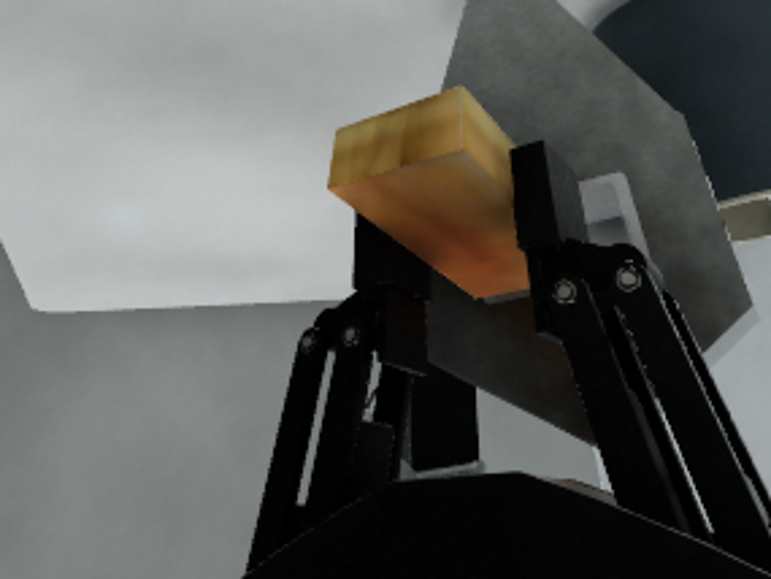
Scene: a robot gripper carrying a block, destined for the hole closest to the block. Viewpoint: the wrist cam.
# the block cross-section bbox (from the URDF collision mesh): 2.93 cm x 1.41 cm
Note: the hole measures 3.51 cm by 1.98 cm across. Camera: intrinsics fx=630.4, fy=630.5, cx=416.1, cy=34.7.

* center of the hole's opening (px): [553, 238]
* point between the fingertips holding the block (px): [465, 189]
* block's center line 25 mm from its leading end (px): [479, 216]
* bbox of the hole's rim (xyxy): [481, 180, 637, 295]
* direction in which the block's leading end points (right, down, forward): [0.53, 0.60, 0.61]
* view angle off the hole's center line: 18.7 degrees
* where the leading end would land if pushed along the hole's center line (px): [533, 262]
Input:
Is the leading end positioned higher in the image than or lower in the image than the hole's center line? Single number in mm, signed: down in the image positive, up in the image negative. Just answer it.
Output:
7.4
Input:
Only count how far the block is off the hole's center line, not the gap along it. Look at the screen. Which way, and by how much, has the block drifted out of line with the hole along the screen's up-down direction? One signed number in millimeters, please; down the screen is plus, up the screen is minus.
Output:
+7.4 mm
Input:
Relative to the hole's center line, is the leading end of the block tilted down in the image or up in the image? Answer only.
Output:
down
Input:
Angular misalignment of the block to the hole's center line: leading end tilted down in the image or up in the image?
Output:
down
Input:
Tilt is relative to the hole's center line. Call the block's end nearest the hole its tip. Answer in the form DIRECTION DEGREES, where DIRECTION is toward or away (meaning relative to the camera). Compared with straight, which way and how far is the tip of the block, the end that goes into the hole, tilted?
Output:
toward 11.6
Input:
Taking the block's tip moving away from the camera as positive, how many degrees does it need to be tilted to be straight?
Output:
11.6°
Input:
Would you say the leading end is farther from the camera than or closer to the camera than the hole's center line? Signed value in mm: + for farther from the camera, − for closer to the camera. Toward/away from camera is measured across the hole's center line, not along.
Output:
2.2
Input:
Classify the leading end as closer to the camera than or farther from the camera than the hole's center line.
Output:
farther
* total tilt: 14.6 degrees
